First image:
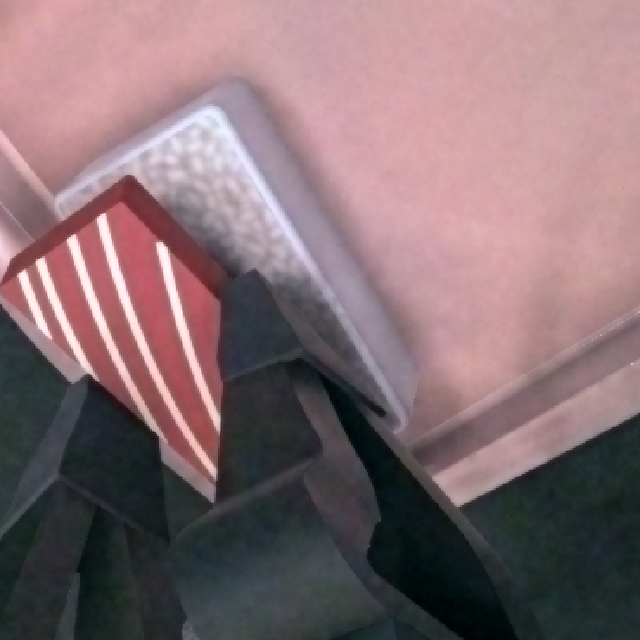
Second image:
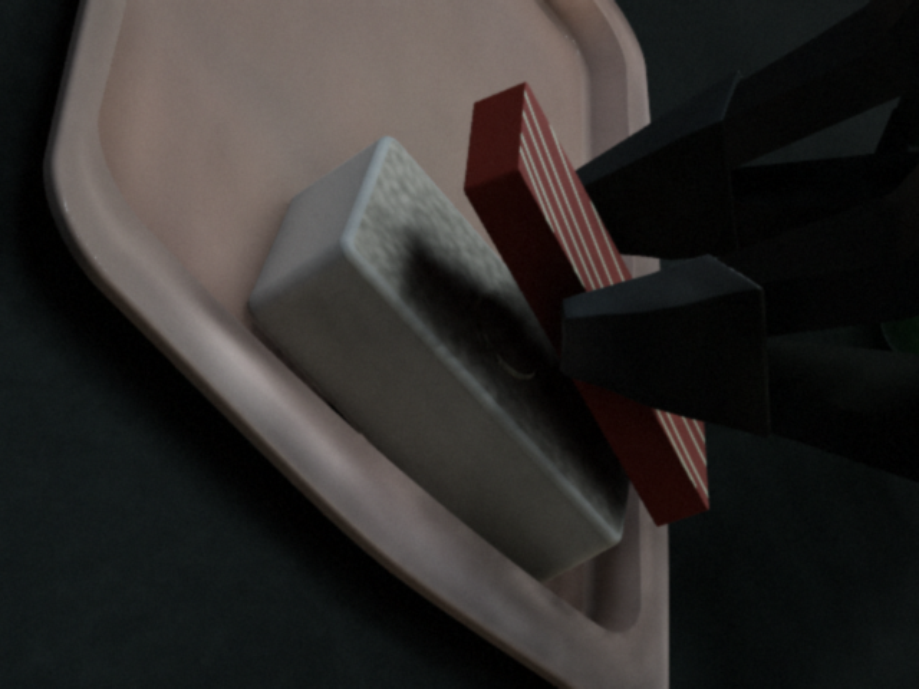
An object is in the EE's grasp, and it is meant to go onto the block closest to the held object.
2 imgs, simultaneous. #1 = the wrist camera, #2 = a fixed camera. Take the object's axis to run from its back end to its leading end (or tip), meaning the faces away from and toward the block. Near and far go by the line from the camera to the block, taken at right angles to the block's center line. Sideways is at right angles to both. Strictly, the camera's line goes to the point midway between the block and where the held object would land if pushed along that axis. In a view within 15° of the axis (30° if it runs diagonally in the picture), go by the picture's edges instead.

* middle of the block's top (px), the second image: (508, 334)
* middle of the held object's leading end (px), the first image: (211, 358)

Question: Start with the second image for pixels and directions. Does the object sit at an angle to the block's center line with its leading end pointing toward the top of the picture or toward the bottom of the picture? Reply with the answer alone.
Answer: up
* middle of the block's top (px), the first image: (231, 318)
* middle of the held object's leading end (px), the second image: (566, 317)

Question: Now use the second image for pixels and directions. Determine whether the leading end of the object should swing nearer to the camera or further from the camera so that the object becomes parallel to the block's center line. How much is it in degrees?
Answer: 9° further

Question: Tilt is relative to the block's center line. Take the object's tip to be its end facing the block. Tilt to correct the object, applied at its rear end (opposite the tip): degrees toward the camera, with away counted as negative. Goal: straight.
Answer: 9°
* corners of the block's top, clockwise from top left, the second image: (393, 127), (644, 416), (625, 545), (351, 241)
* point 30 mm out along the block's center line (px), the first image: (185, 399)
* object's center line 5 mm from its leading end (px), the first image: (209, 375)

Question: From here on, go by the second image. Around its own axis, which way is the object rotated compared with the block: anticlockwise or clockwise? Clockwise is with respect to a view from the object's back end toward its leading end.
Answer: anticlockwise
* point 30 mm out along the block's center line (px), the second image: (655, 246)
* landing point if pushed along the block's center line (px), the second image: (513, 349)
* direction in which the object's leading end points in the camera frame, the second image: [-0.90, 0.33, 0.30]

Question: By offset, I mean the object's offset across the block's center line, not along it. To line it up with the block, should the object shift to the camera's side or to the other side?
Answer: the other side

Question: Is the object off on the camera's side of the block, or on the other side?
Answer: the camera's side
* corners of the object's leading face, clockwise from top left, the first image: (9, 260), (126, 168), (393, 446), (278, 507)
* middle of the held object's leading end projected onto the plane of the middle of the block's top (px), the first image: (227, 330)

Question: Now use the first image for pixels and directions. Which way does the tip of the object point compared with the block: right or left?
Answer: Left

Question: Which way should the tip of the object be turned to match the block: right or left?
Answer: Right
